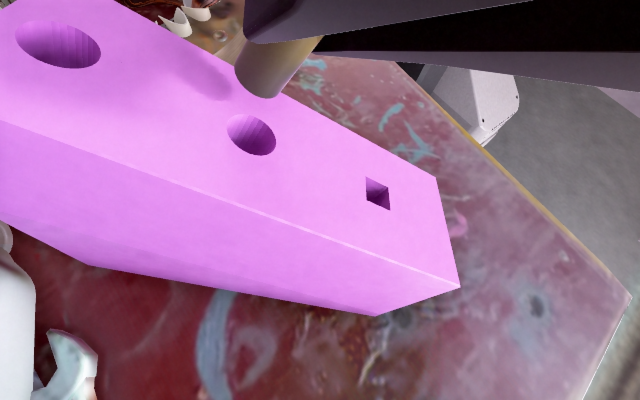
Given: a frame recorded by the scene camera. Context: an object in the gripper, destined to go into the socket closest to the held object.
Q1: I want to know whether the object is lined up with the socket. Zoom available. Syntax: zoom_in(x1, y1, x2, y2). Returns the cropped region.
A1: zoom_in(150, 0, 350, 200)
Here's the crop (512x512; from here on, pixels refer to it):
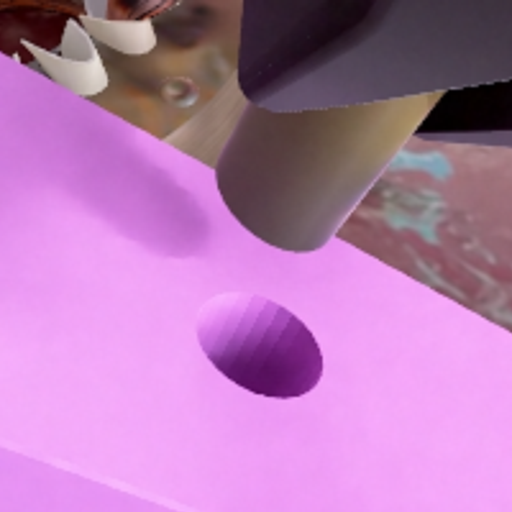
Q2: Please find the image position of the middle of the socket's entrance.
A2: (262, 344)
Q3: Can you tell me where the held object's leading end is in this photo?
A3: (277, 197)
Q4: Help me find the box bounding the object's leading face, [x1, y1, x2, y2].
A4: [214, 142, 334, 253]
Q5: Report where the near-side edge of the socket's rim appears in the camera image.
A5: (241, 387)
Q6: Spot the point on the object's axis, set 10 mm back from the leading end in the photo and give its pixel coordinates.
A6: (322, 127)
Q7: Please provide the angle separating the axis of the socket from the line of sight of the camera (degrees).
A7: 47
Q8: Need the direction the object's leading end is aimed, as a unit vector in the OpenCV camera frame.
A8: [-0.57, 0.35, 0.74]
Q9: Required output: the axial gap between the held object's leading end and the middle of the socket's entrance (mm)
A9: 12.0
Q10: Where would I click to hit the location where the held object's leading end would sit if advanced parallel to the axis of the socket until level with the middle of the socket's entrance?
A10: (236, 279)
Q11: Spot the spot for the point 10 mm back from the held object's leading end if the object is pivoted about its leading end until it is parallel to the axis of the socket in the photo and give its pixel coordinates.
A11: (318, 114)
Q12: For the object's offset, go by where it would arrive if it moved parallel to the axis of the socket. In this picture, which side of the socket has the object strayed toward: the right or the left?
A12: It has strayed toward the left.
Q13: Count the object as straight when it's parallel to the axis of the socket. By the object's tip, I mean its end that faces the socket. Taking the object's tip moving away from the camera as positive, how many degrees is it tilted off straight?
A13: 7°
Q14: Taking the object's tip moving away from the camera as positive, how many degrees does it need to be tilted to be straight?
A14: -7°
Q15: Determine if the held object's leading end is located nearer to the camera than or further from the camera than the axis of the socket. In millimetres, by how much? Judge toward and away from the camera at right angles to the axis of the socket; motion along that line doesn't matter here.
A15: 7.2 mm further
